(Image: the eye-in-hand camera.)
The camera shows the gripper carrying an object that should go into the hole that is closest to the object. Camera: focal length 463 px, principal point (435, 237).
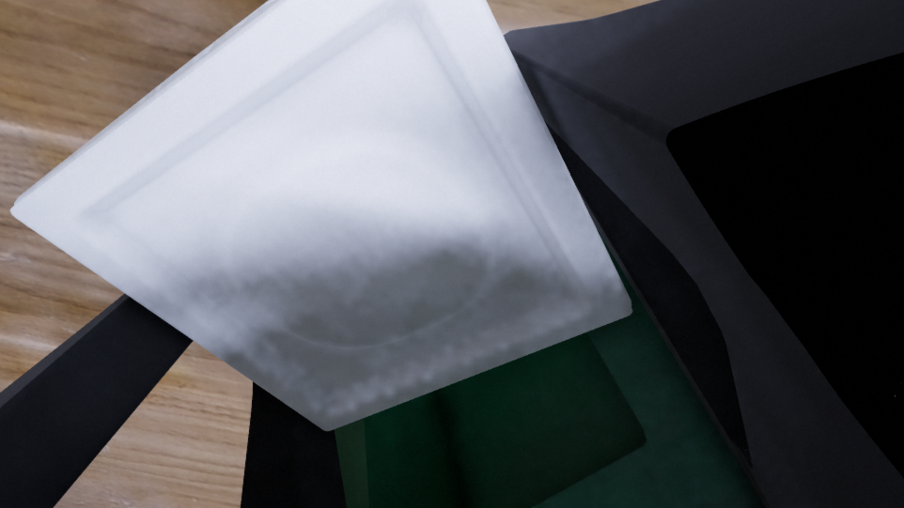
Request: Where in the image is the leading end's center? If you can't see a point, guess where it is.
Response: (453, 265)

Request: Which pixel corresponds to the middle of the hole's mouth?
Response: (458, 379)

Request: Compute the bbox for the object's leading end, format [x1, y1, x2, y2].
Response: [325, 139, 639, 436]

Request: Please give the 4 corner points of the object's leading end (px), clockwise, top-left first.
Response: (357, 239), (547, 139), (639, 316), (325, 436)

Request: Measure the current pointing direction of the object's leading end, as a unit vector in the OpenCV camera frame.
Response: [0.51, 0.67, 0.54]

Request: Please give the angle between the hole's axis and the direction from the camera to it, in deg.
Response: 45°

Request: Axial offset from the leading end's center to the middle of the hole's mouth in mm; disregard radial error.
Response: 15 mm

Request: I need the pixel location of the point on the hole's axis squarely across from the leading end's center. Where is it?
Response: (407, 349)

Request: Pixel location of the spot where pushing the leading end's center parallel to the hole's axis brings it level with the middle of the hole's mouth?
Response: (498, 301)

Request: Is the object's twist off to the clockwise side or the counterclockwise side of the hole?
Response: clockwise

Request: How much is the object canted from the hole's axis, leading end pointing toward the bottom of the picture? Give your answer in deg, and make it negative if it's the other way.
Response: +11

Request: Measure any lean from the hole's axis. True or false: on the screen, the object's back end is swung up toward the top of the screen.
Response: True

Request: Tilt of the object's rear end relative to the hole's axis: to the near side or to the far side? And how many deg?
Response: Near side, 2°

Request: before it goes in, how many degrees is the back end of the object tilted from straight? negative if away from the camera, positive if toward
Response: +2°

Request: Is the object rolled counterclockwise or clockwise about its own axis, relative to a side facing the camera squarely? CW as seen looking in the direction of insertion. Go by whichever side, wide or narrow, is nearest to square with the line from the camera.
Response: Clockwise

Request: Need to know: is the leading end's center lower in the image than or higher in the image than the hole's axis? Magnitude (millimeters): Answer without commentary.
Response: Higher, 18 mm

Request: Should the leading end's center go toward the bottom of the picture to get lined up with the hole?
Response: Yes
